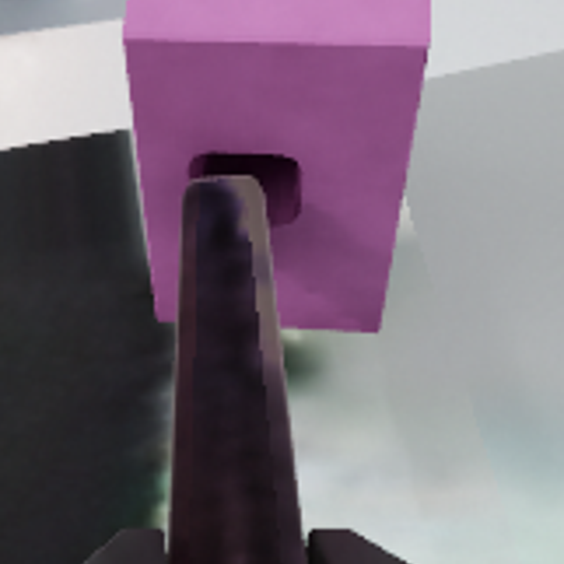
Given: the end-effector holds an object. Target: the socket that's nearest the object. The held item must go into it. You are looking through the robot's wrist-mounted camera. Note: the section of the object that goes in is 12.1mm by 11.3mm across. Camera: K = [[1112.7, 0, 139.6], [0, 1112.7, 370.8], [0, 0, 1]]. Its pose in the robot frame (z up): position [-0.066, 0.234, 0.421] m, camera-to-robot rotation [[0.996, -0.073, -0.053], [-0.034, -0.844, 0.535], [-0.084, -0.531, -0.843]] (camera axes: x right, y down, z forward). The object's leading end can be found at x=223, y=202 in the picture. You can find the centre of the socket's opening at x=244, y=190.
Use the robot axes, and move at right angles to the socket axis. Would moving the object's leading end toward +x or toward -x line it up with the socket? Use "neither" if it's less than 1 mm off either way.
+x
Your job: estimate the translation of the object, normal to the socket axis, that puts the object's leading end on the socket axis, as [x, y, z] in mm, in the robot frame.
[2.7, -0.4, 0.1]
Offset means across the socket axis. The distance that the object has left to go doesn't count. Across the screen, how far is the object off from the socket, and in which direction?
3 mm to the left
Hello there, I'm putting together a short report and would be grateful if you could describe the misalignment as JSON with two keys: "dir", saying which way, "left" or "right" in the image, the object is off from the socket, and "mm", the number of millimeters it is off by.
{"dir": "left", "mm": 3}
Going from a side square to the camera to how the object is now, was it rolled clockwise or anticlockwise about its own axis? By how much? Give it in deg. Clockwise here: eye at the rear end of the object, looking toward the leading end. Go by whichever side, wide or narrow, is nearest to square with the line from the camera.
anticlockwise, 2°
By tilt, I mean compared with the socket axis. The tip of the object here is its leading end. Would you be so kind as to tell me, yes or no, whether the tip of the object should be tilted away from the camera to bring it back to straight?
No
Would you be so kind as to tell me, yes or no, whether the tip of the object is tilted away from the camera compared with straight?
Yes
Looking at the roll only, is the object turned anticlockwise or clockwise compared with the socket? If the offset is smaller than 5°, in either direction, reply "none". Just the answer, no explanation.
none
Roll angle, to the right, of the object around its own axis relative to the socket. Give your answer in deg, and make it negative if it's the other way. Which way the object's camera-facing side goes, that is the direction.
-3
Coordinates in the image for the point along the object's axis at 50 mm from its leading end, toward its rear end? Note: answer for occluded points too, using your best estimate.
x=234, y=501
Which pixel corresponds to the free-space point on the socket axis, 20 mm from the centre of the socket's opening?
x=232, y=310
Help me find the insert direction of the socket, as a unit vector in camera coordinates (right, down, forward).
[0.13, -0.84, 0.52]
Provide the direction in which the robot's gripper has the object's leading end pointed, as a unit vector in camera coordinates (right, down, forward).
[0.03, -0.73, 0.68]
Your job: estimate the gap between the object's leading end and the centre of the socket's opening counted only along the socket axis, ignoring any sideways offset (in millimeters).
2 mm
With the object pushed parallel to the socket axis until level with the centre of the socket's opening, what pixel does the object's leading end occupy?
x=225, y=190
